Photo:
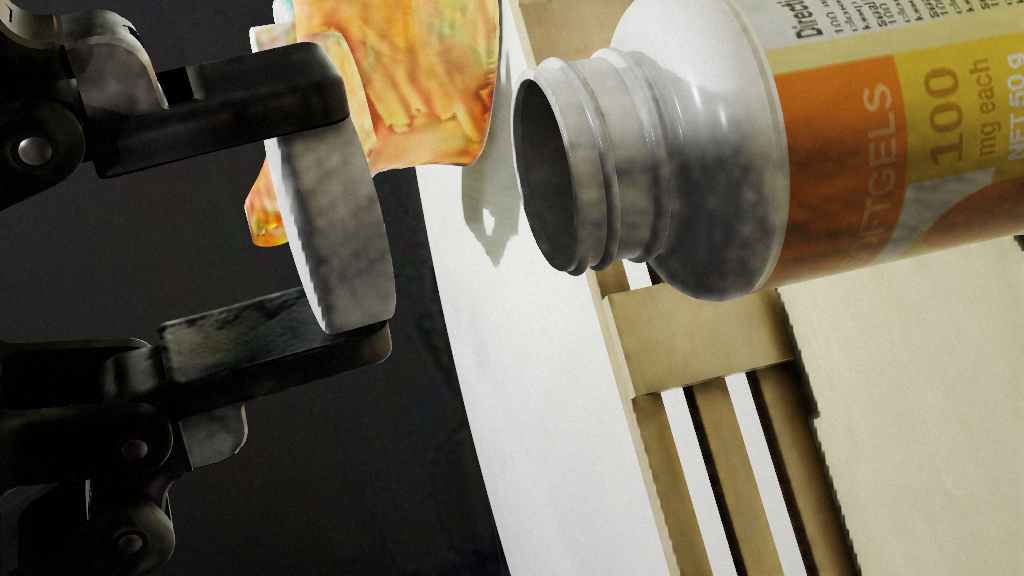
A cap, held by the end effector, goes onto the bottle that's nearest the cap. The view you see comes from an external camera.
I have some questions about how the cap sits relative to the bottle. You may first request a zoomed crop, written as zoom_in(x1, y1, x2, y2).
zoom_in(300, 0, 800, 500)
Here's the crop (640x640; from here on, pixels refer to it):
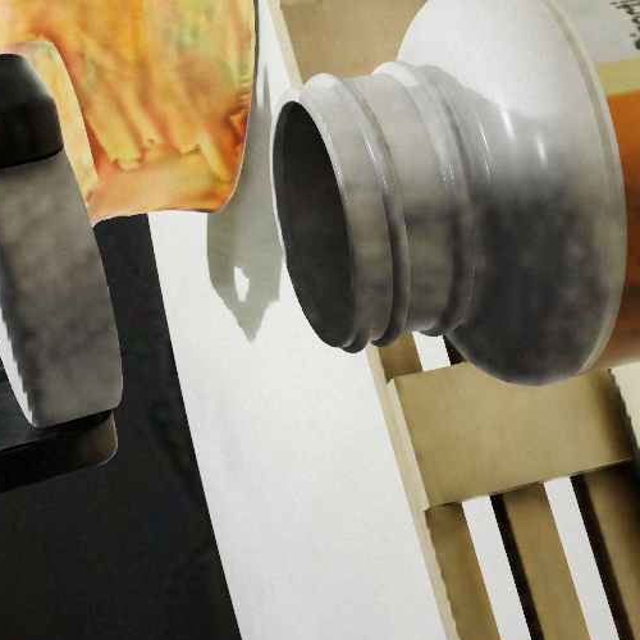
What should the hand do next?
Swing the cap's tail end 4 deg up in the image, pivoting on its leading end. Move the cap 4 mm towards the camera. Then slide it straight on.
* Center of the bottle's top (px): [308, 220]
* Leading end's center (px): [73, 258]
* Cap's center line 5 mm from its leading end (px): [36, 268]
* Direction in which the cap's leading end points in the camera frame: [0.93, -0.27, 0.26]
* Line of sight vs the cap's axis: 81 deg
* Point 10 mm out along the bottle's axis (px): [237, 233]
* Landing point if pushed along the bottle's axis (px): [299, 216]
